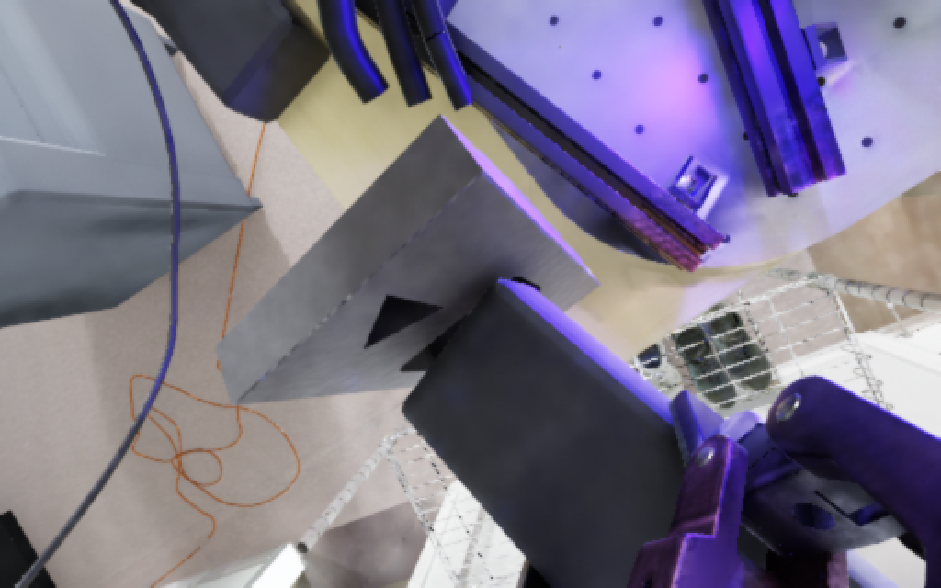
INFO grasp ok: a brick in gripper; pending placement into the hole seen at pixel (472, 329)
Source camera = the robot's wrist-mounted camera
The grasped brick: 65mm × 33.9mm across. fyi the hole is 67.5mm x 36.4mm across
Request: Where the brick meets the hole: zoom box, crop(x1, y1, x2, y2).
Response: crop(220, 8, 800, 588)
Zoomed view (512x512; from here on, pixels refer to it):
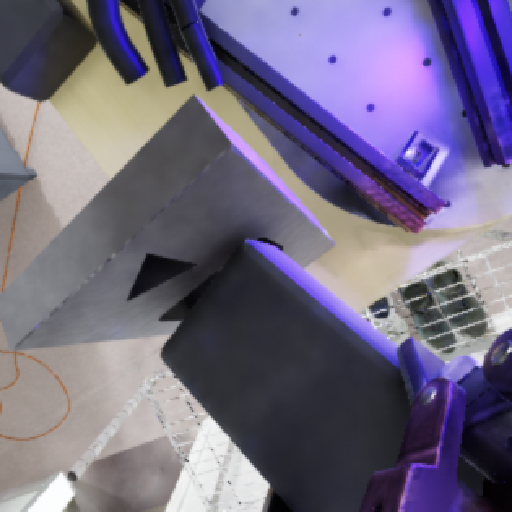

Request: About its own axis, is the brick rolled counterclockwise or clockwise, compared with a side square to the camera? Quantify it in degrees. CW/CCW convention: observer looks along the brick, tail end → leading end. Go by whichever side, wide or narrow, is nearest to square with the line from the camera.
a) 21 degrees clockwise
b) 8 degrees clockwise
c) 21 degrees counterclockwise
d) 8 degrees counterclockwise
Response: c

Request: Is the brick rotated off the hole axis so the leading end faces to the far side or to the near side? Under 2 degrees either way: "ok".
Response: ok

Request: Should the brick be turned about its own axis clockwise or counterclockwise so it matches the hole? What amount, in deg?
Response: 3 degrees clockwise

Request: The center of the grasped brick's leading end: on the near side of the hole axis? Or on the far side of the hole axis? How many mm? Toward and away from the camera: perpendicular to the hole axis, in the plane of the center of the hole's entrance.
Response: Unclear from this view: probably between 21.0 mm to the near side and 10.0 mm to the near side. I'd look again from closer, or from another side.

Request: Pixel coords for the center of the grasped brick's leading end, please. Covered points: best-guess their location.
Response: (213, 294)

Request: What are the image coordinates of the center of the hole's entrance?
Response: (222, 283)

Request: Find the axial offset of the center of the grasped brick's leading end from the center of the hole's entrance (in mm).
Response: 8.4

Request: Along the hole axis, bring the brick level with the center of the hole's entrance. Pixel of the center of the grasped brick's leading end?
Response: (204, 279)

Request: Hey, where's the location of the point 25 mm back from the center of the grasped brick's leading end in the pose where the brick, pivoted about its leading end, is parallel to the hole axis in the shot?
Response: (242, 344)

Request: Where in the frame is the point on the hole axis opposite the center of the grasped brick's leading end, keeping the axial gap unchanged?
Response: (230, 297)

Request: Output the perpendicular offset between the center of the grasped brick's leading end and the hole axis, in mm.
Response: 19.7
